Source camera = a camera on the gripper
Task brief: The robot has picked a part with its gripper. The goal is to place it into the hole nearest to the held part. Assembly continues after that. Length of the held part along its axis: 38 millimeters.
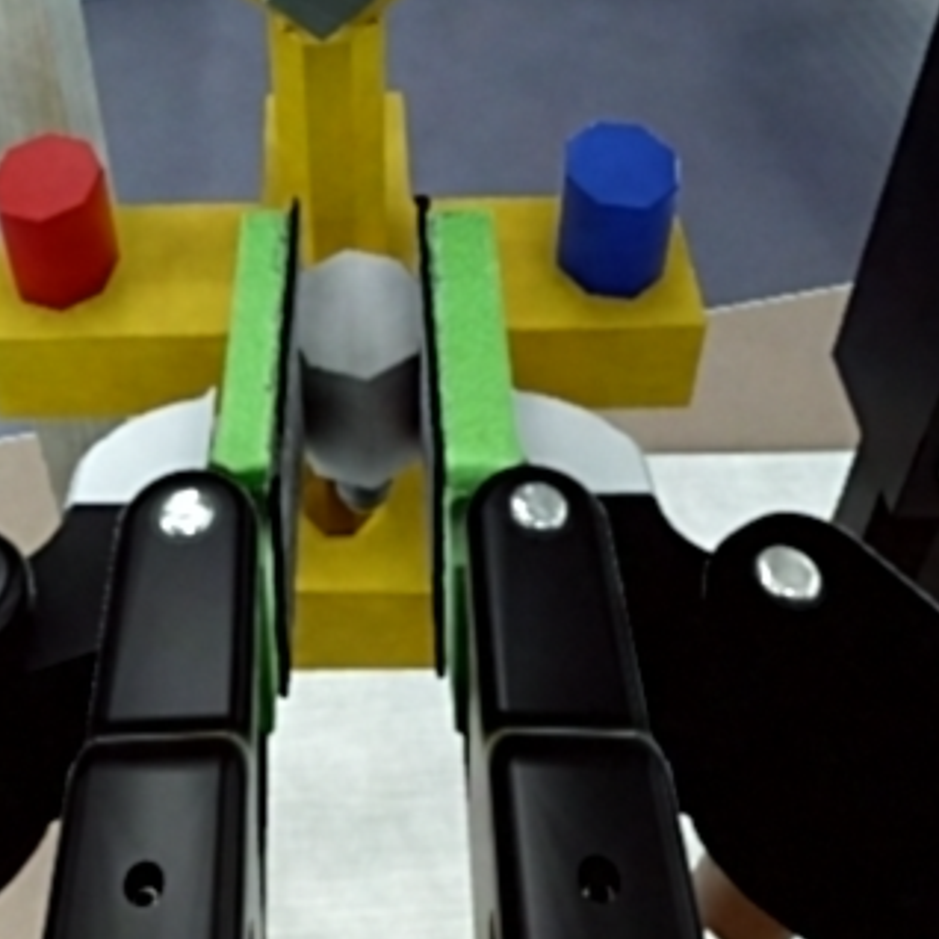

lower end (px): [365, 501]
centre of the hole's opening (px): [338, 495]
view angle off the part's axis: 30°
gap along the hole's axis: 3.3 mm
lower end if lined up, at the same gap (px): [338, 480]
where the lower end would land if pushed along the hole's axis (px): [365, 515]

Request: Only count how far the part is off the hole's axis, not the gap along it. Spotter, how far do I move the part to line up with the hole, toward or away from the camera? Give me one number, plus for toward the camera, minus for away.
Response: -2.7 mm

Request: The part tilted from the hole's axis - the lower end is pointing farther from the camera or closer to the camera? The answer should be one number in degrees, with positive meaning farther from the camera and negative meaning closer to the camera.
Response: -1

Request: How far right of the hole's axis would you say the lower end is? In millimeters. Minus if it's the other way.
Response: +3.3
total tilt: 1°
